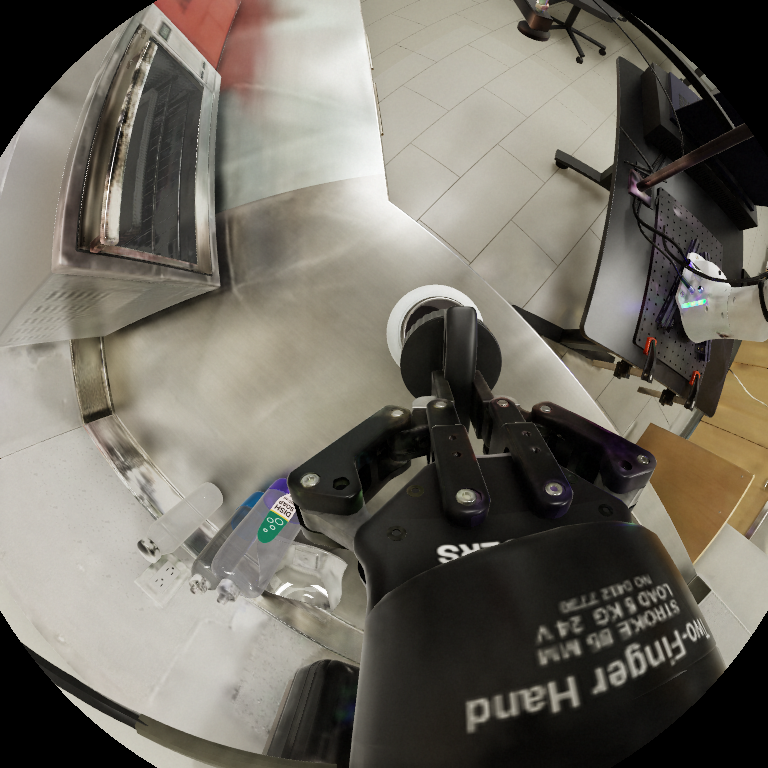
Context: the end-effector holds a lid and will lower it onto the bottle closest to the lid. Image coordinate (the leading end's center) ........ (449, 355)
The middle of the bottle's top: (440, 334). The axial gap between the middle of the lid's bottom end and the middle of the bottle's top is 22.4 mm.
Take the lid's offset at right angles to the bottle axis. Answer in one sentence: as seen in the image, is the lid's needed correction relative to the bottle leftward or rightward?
Its needed correction is leftward.
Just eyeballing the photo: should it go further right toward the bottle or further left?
It should go further left.
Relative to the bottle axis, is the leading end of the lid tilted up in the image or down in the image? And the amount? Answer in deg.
Up, 15 degrees
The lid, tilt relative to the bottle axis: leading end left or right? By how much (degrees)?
Right, 2 degrees
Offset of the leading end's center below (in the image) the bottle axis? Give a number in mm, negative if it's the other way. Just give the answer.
+14.5
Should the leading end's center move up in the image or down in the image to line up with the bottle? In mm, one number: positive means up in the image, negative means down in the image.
+14.5
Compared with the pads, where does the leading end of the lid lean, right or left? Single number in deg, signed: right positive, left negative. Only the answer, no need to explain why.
+3
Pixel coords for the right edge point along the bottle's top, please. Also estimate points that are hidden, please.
(477, 335)
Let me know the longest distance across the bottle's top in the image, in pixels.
75 px
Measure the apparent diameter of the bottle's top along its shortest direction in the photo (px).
74 px
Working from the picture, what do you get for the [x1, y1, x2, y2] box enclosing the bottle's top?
[402, 296, 476, 371]
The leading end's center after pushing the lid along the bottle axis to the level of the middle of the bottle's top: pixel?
(445, 353)
